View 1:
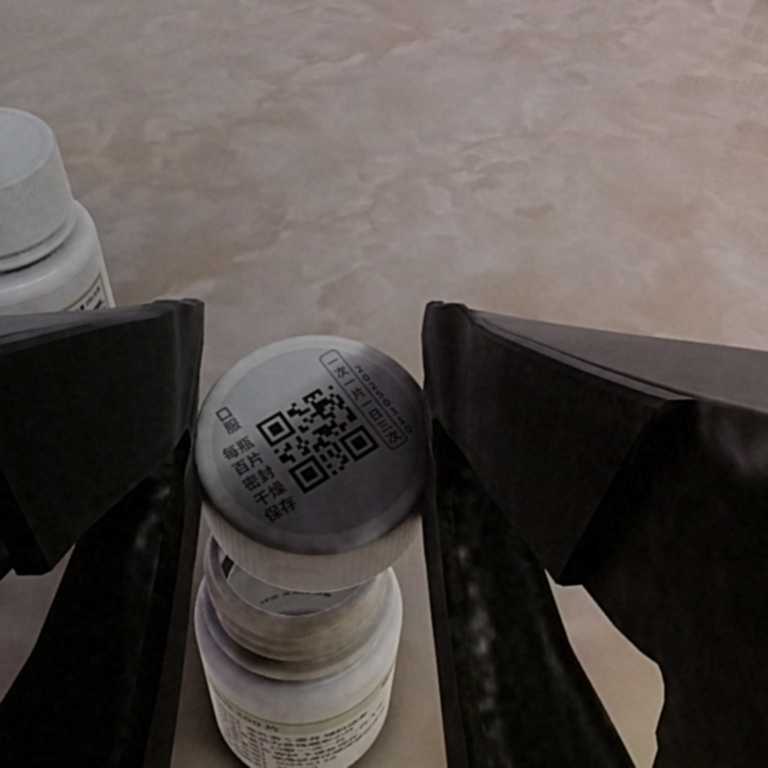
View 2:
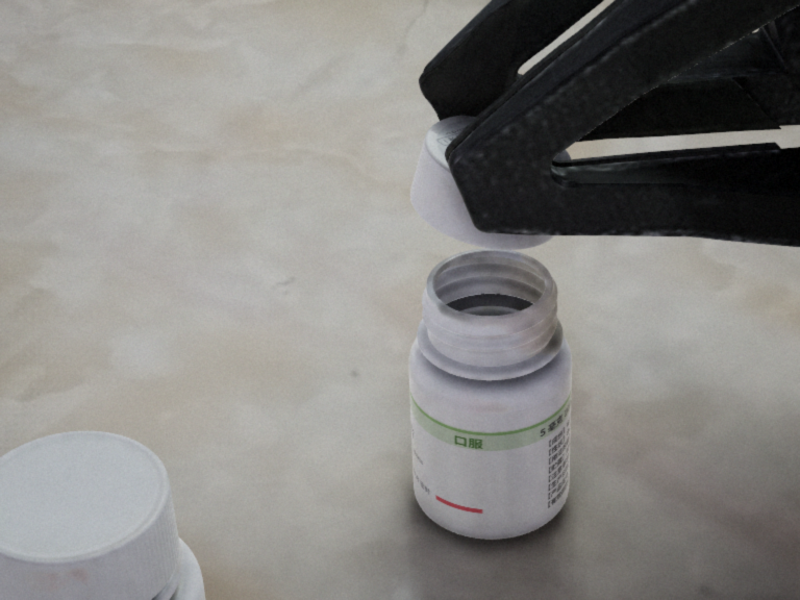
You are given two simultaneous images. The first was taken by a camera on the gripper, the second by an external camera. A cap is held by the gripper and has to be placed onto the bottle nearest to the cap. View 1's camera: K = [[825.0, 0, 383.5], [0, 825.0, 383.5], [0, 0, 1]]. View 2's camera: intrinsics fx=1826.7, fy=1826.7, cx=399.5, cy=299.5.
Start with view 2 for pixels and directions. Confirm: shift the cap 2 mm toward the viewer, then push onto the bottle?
Not yet. Tilt the cap's upper end 12.0° to the left and 2.3° toward the viewer, pivoting on its bottom. Then make that move, and guide it straight on.
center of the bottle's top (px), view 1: (297,544)
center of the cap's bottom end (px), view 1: (317,479)
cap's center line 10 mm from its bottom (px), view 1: (317,441)
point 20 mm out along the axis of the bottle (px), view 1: (293,446)
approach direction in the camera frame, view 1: [-0.06, 0.67, 0.74]
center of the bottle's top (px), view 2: (490,282)
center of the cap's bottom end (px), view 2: (485,208)
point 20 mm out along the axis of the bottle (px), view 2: (489,183)
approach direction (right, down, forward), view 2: [0.03, 0.82, 0.58]
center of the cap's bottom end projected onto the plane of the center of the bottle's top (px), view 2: (486,274)
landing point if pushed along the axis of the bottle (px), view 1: (317,542)
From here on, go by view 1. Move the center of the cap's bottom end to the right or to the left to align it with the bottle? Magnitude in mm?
left, 3 mm
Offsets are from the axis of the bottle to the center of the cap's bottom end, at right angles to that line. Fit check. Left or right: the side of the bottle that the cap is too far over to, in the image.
Right
